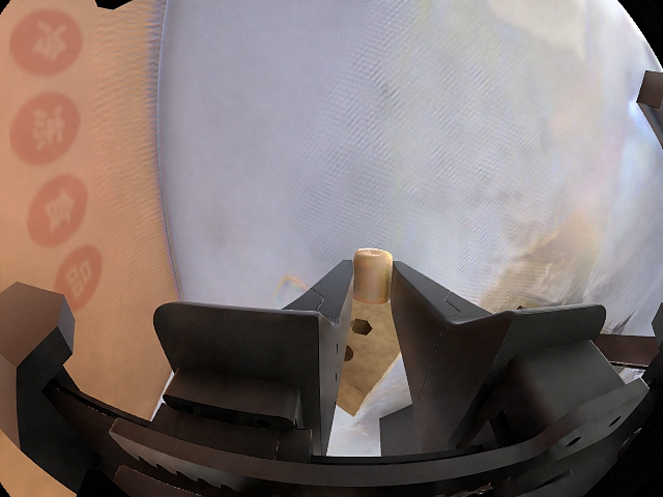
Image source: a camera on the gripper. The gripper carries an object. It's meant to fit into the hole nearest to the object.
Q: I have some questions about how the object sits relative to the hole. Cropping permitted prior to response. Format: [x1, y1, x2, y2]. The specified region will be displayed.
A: [230, 200, 420, 390]
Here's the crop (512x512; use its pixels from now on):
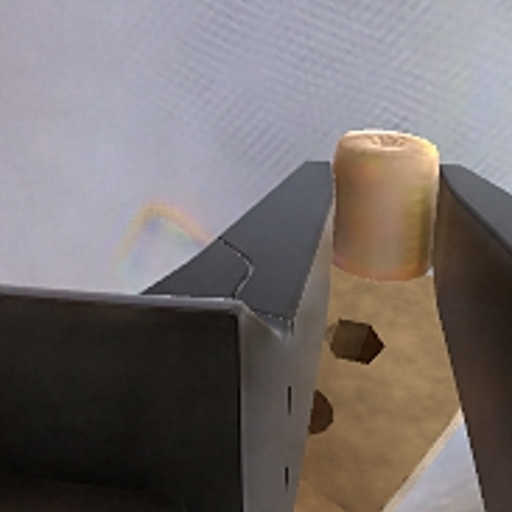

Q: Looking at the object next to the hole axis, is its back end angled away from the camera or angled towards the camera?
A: Away

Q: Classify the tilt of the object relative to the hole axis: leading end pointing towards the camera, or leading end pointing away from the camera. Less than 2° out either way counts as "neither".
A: Towards

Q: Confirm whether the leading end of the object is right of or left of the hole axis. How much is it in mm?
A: Right, 6.6 mm

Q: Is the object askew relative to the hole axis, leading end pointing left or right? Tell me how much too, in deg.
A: Right, 11.6°

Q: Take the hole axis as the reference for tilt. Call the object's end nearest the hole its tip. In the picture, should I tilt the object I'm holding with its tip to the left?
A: Yes

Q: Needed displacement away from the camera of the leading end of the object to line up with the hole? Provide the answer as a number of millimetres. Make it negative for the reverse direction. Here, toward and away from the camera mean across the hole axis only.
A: -2.8

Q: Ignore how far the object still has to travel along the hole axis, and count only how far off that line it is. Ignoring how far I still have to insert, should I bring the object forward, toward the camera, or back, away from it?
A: I should bring it forward.
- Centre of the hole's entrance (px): (287, 403)
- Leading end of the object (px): (377, 261)
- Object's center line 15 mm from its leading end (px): (385, 171)
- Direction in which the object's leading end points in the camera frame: [-0.01, 0.93, 0.36]
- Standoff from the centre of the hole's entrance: 35.1 mm
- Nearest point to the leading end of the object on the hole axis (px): (331, 259)
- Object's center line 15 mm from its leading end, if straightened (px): (404, 182)
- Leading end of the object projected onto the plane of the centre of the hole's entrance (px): (326, 403)
